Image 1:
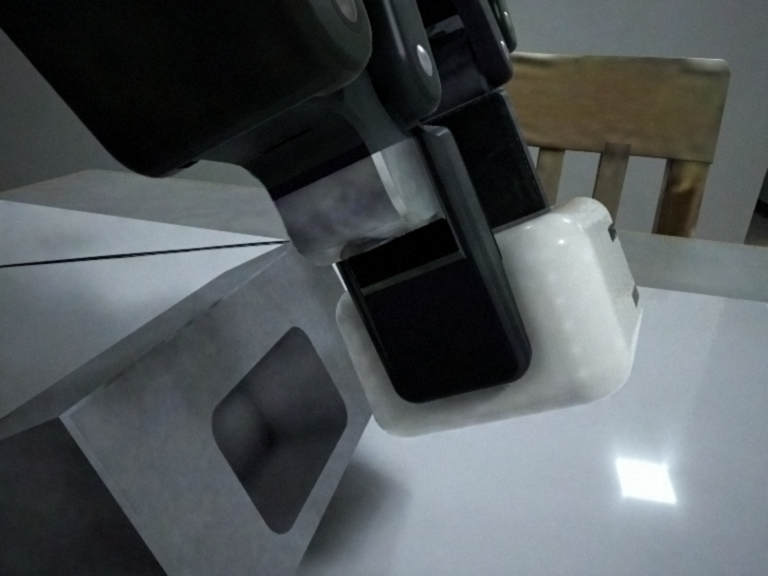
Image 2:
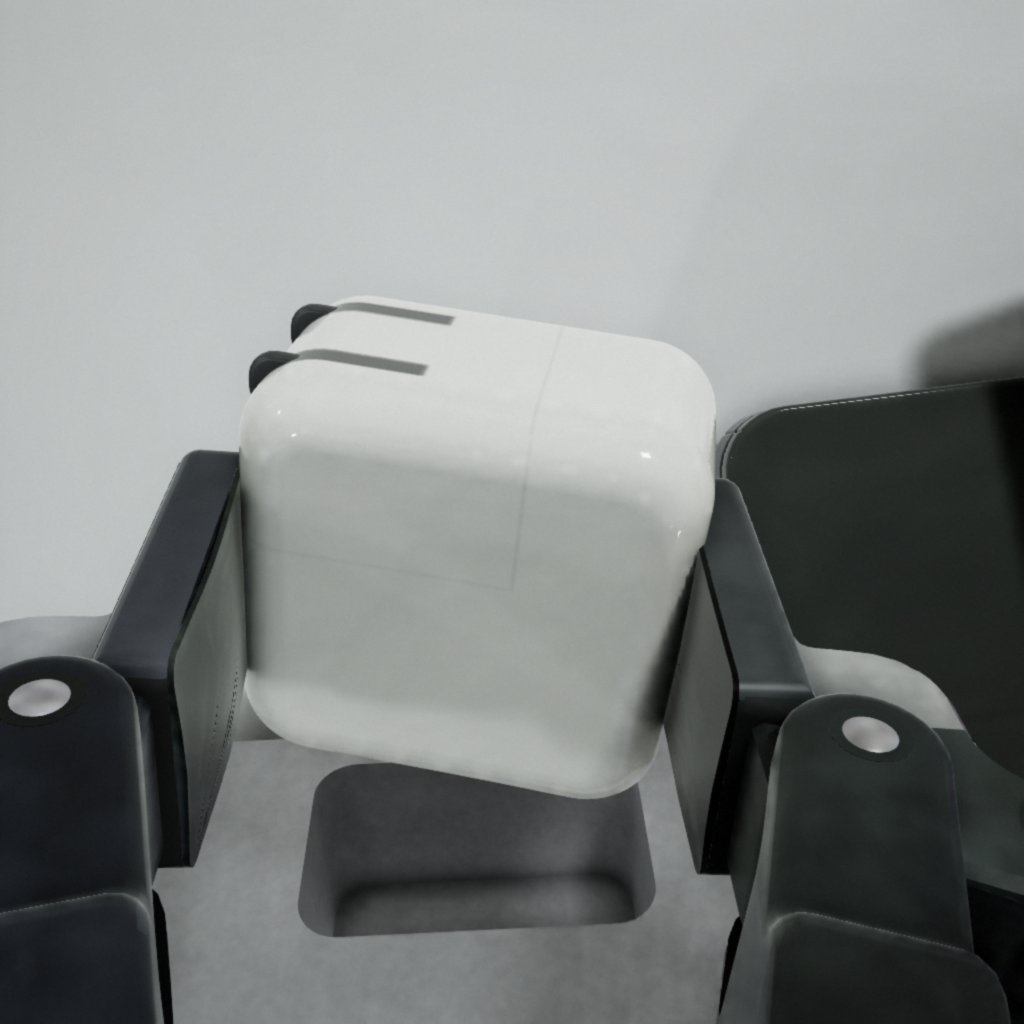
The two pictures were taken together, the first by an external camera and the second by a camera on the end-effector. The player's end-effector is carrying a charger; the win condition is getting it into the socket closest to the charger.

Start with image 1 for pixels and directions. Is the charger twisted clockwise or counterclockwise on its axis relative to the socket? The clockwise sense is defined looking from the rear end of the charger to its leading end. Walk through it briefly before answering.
Across its leading end, its midline runs from [373, 284] to [417, 396]
Matched to the socket, that would run from [368, 287] to [421, 391]
So it's rolled about 11° clockwise
Answer: Clockwise
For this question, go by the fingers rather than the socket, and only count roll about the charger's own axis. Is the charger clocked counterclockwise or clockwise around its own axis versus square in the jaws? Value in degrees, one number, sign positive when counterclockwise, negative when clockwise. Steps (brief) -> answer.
Across its leading end, its midline runs from [373, 284] to [417, 396]
Square in the fingers, that would run from [368, 287] to [421, 391]
So it's rolled about 10° clockwise
Answer: -10
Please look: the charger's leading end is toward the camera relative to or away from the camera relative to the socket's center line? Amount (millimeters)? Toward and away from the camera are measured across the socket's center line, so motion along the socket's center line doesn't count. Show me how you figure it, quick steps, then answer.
Image 1: leading end at [395, 340], socket at [291, 418]
Image 2: leading end at [460, 706], socket at [476, 837]
Let g be the gap along the axis, d the offset away from image 1's camera, and s the offset downward in image 1
s ≈ -8.6 mm
In image 1 it looks 24.6 mm out along the axis: 0.82 g + 0.57 d + 0.02 s = 24.6
In image 2 it looks -0.8 mm across the axis (right is positive): -0.91 d + 0.41 s = -0.8
Solving: g = 32.3 mm, d = -3.0 mm
Answer: 3.0 mm toward
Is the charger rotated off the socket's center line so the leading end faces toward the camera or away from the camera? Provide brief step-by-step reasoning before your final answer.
Leading end at [395, 340]
30 mm back along its center line: [533, 299]
If it were straight, that would be at [534, 291]
The difference has a component of 3.2 px toward the camera
At about 0.85 px/mm, that's 3.2 / 0.85 = 3.8 mm
Its rear end leans asin(3.8 / 30) = 7° that way, so its leading end points away from the camera
Answer: Away
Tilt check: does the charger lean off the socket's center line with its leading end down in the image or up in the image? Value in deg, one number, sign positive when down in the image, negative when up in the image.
-3
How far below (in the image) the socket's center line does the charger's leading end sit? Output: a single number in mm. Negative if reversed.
-8.6
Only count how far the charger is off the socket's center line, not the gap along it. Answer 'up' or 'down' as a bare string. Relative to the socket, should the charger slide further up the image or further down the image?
down
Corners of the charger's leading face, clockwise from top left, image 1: [323, 307], [411, 266], [449, 364], [374, 438]
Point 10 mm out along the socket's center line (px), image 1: [326, 406]
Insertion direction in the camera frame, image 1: [-0.86, 0.34, 0.37]
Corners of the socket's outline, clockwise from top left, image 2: [318, 766], [632, 751], [662, 921], [292, 939]
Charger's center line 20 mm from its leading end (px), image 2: [475, 567]
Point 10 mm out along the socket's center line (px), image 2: [472, 785]
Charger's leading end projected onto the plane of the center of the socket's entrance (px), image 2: [474, 890]
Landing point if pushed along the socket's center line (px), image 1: [272, 384]
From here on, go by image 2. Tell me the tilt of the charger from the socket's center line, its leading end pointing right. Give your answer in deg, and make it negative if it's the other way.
-8
